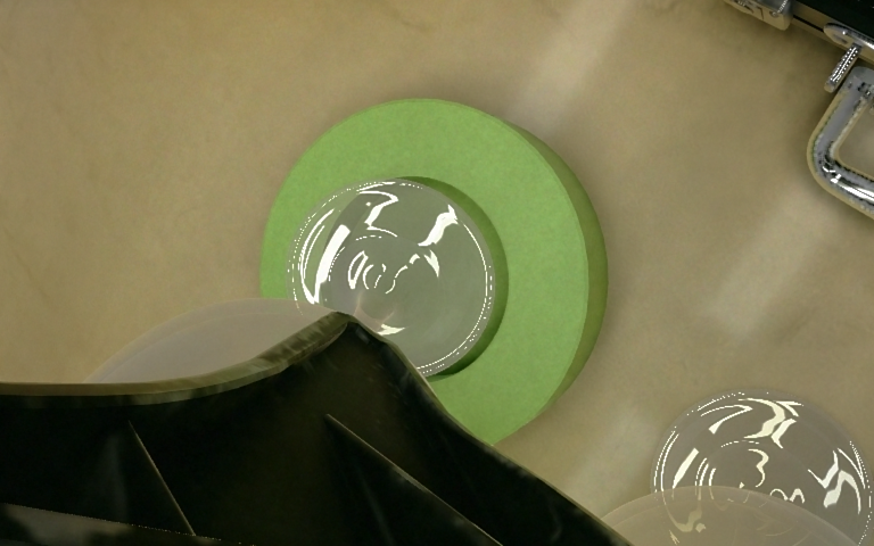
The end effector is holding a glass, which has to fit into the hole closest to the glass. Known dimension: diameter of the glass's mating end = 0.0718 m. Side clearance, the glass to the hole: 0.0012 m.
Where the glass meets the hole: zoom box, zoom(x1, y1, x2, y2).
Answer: zoom(230, 110, 570, 450)
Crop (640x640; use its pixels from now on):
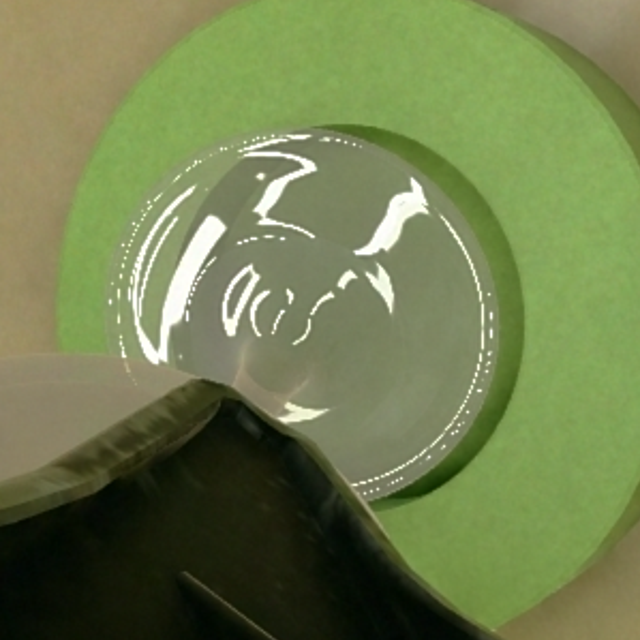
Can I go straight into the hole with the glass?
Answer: No. Tilt the glass's back end 16 deg toward the top of the picture and 14 deg to the far side, pivoting on its leading end. Then push it straight in.
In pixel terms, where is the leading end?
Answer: (301, 320)
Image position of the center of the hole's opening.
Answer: (339, 319)
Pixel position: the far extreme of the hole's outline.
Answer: (171, 340)
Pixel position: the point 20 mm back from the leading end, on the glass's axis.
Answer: (280, 356)
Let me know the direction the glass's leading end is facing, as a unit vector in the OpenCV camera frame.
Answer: [0.13, -0.30, 0.95]
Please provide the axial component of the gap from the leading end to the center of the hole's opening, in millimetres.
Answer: 16.4
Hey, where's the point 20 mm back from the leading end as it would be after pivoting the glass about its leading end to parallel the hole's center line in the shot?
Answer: (249, 327)
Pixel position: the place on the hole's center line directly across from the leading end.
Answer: (301, 324)
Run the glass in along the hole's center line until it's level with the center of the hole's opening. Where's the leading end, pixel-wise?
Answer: (339, 316)
